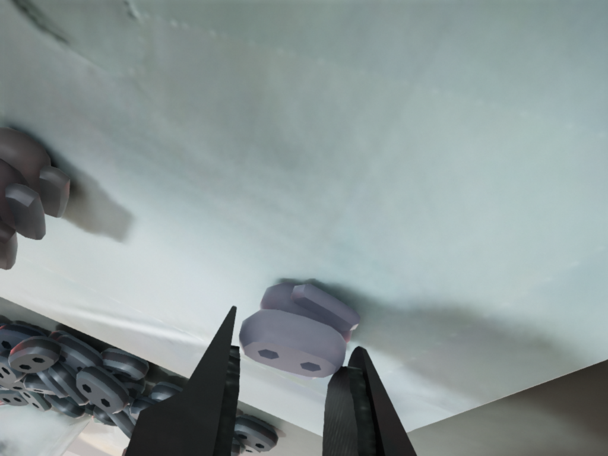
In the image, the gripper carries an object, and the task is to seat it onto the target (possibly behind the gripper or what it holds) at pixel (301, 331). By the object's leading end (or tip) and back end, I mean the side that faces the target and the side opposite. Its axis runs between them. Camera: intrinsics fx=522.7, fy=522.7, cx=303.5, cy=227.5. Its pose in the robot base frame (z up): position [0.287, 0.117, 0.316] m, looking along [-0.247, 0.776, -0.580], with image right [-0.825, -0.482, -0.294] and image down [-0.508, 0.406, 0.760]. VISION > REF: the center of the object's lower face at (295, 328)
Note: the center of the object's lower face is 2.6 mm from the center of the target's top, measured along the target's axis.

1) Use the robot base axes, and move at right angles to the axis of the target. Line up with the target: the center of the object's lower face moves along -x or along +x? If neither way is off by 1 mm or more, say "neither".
-x
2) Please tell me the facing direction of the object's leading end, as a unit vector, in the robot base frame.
[0.12, 0.07, -0.99]
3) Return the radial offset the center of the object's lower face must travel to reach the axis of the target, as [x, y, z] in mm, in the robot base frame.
[-3.6, 5.5, 0.0]
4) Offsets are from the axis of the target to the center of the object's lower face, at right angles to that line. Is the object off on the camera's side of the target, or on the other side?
the camera's side
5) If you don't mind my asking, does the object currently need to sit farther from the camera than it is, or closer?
farther
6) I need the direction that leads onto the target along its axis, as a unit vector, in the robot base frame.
[0.00, 0.00, -1.00]
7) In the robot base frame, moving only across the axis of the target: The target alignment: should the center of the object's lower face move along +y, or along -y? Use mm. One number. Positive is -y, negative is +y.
-5.5
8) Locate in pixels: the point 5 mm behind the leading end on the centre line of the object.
(291, 350)
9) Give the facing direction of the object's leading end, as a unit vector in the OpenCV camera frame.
[0.16, -0.79, 0.60]
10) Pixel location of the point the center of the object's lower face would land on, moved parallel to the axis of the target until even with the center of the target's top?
(299, 317)
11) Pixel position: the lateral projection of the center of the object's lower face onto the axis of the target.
(297, 342)
